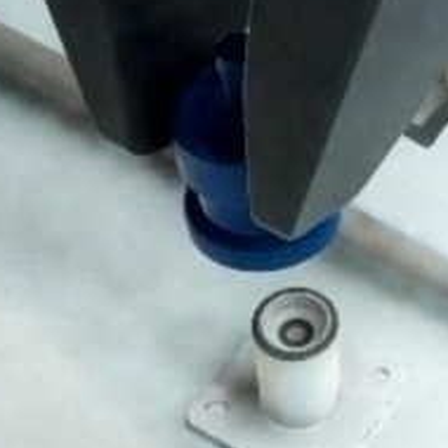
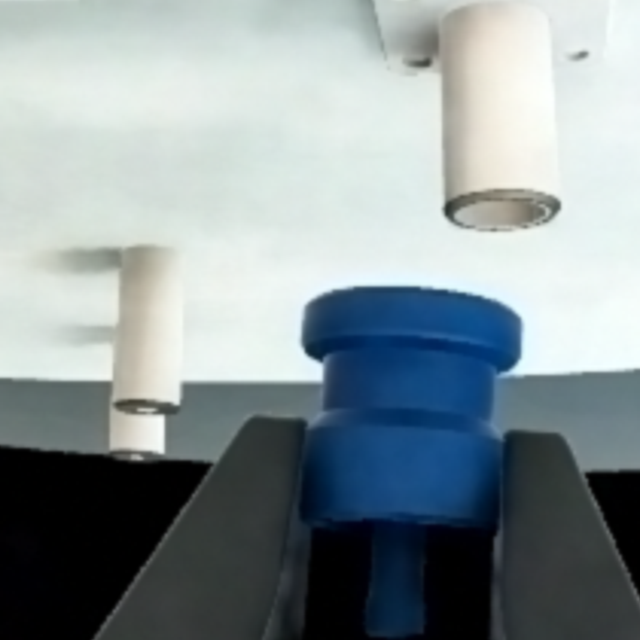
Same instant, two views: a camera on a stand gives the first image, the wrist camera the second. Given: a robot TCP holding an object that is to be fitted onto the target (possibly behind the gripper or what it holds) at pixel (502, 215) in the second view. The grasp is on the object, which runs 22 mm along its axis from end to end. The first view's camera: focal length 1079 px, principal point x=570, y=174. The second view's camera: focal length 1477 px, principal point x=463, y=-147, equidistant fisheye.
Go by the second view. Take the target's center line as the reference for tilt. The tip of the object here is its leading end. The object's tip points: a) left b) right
b
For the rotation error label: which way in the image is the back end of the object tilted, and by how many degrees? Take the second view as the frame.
Left, 4°
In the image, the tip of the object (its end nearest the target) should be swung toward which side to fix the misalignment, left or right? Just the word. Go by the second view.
left
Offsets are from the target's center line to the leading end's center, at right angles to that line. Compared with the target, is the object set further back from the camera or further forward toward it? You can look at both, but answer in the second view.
Further forward
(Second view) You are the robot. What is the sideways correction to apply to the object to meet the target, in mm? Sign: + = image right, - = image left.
+6.3 mm
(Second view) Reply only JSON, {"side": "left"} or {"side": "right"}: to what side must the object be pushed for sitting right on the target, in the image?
{"side": "right"}
